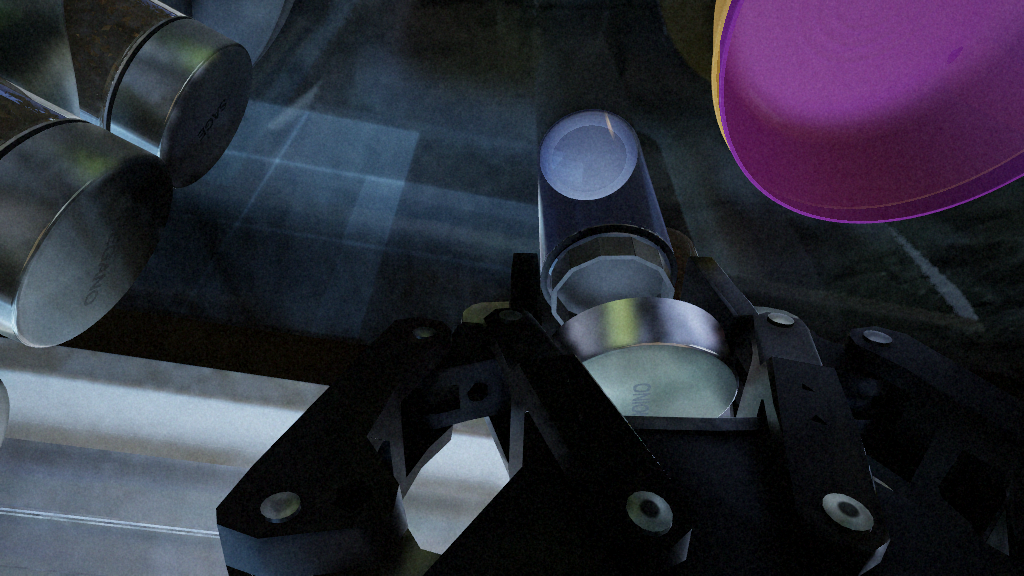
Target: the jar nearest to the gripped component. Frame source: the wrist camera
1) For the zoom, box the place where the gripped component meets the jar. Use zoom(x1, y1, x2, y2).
zoom(440, 90, 820, 470)
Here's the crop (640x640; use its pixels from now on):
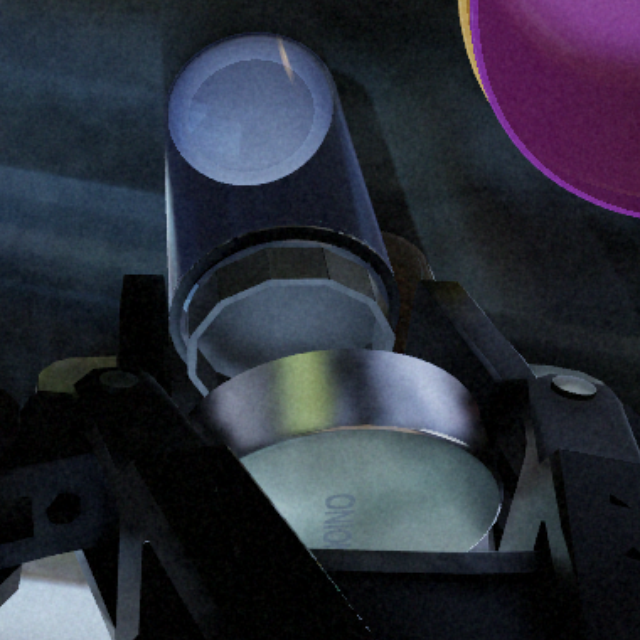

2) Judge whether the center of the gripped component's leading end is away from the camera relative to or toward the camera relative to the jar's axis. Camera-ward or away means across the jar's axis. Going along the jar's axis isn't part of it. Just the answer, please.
Toward

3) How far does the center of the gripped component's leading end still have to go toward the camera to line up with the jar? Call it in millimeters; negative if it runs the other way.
-15

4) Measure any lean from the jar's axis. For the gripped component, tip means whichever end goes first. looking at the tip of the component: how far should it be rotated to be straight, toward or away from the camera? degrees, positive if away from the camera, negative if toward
+5°

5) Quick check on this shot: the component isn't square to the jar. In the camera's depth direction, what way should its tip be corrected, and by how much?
Away from the camera, 5°
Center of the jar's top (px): (289, 357)
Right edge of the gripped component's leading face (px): (480, 425)
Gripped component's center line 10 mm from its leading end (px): (335, 507)
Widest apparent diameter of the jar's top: 208 px
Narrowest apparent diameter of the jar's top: 145 px
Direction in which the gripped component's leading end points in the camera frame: [0.00, -0.74, 0.68]
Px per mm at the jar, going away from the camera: 3.9
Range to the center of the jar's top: 17.5 cm
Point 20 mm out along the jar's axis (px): (302, 441)
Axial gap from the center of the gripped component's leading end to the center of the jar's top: 34 mm
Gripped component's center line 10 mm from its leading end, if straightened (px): (334, 503)
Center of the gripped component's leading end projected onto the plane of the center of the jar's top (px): (296, 294)
